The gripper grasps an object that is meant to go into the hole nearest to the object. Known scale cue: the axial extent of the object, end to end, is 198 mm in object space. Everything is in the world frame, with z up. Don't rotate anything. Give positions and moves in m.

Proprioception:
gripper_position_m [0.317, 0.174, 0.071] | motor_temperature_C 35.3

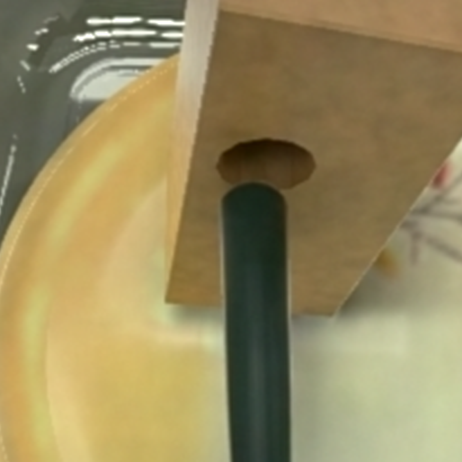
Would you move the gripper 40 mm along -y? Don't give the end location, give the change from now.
[0.000, -0.040, 0.000]

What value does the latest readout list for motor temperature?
35.3 C
